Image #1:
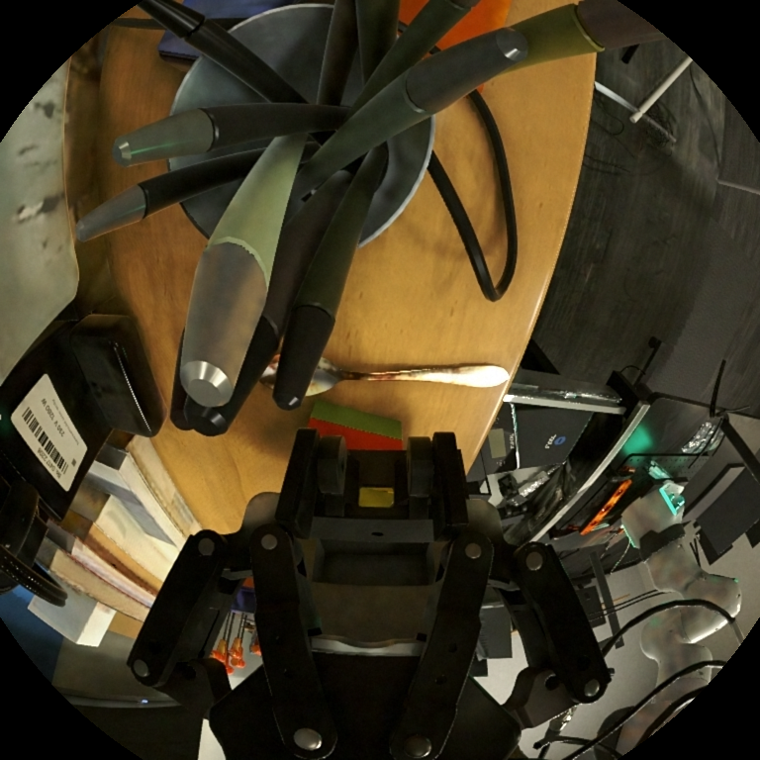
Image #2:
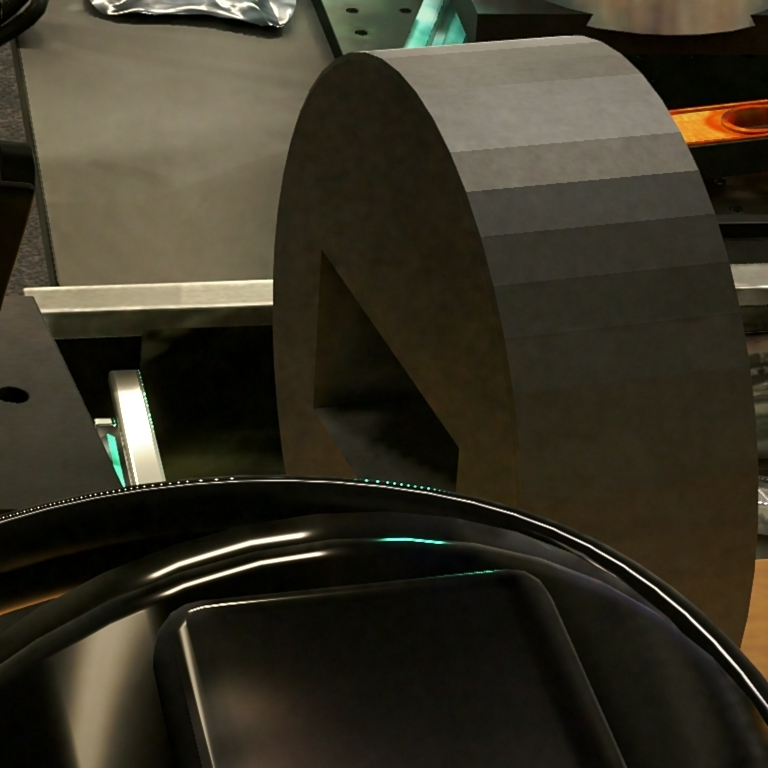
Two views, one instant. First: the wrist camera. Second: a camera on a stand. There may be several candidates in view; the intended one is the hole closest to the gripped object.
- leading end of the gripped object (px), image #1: (378, 511)
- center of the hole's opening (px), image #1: (374, 561)
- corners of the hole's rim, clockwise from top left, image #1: (317, 534), (431, 536), (436, 584), (311, 582)
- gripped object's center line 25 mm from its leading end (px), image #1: (376, 488)
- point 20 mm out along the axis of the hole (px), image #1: (373, 549)
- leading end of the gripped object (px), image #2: (72, 475)
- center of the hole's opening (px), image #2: (380, 425)
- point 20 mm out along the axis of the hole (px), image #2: (278, 437)
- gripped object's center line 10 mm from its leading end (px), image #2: (18, 477)
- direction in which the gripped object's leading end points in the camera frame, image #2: [0.93, -0.01, 0.38]
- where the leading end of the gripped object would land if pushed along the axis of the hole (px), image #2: (373, 438)
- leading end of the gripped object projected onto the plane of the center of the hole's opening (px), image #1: (379, 554)

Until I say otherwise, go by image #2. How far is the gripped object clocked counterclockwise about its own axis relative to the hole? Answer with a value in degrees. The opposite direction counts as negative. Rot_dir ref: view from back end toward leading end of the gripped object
0

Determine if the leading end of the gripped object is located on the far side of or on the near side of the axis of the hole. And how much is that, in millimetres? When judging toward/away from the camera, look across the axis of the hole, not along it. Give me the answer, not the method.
5.3 mm to the far side

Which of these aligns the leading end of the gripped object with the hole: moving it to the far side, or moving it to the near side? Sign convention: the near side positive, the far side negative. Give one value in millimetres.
5.3

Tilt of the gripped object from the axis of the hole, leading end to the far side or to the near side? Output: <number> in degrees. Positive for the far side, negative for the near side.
4

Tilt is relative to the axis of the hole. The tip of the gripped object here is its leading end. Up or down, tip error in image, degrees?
Down 5°

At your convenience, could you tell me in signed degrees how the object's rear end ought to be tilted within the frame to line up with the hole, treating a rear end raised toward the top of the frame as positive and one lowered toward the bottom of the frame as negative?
-5°

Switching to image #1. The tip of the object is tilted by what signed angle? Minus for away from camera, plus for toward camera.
-7°

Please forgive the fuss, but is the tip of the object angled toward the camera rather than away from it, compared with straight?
No
